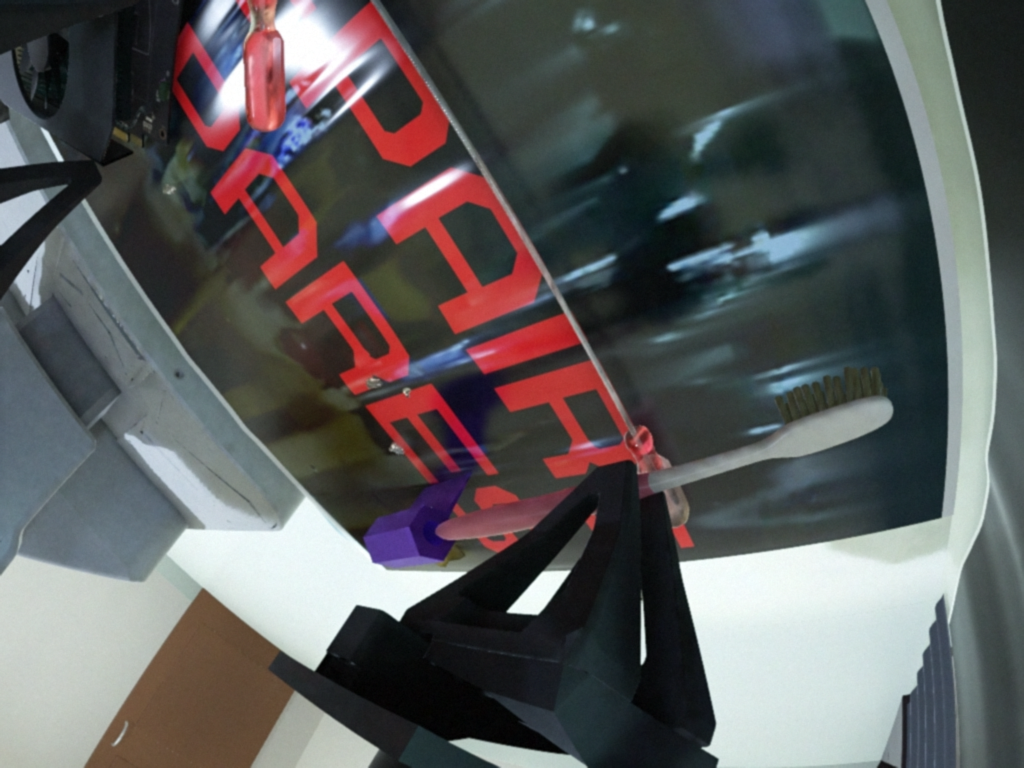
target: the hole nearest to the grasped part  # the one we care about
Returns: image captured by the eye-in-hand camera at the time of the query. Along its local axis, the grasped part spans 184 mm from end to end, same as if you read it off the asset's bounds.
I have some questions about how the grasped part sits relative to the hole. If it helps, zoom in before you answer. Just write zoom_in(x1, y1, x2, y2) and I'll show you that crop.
zoom_in(390, 440, 530, 580)
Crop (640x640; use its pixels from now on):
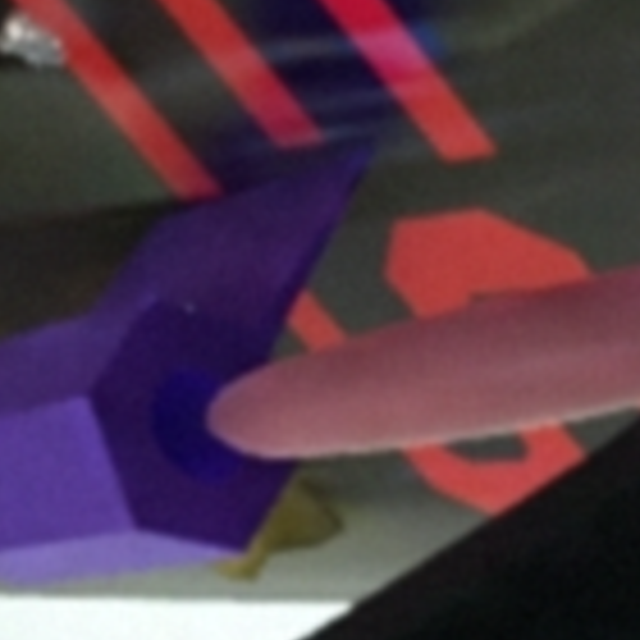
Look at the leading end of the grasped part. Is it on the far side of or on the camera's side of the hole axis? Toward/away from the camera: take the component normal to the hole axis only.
camera's side
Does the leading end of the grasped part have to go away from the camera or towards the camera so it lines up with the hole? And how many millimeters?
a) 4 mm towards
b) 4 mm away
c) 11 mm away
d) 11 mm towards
b
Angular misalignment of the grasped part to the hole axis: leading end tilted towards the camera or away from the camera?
away
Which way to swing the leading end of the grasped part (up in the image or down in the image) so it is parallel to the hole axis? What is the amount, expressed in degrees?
1° down
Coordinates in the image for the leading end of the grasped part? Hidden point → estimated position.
(218, 423)
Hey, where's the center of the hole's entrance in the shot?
(200, 426)
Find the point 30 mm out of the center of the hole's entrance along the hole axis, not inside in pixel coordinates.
(393, 382)
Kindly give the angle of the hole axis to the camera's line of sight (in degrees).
38
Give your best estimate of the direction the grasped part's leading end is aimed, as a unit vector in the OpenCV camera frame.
[-0.69, 0.34, 0.65]
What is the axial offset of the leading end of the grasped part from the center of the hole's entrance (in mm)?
9
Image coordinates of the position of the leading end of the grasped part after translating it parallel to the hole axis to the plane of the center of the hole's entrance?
(167, 435)
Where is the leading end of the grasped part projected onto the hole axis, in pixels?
(251, 414)
